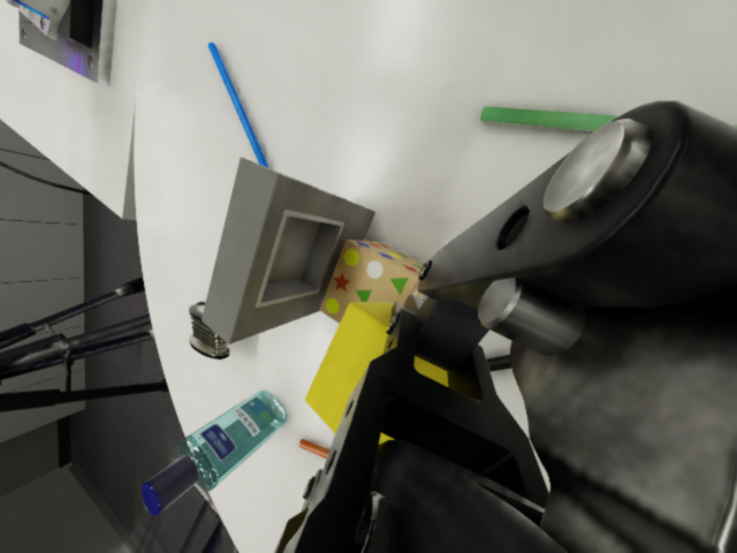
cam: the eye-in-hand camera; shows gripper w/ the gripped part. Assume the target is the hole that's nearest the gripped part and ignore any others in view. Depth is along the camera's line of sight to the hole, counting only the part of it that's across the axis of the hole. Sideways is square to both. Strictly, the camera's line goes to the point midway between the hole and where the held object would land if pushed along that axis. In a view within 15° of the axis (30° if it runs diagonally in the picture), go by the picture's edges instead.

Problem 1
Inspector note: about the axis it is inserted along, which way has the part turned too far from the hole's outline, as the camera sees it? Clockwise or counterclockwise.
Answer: clockwise
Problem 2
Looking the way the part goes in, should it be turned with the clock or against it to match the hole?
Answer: Against it
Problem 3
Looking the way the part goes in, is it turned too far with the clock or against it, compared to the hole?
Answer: With it
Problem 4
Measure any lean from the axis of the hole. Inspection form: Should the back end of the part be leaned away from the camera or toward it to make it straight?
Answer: The back end should be leaned 10° away from the camera.
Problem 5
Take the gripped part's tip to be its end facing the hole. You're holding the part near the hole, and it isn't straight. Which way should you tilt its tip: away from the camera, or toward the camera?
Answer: toward
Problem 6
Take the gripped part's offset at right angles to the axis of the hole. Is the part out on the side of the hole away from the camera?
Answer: No
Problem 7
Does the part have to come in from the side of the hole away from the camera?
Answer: No
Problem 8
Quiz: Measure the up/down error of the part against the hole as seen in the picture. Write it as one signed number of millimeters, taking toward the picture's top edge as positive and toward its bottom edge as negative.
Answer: -23.9 mm
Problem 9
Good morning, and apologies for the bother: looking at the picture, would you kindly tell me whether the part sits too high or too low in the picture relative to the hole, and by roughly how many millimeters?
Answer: Too low, by 23.9 mm
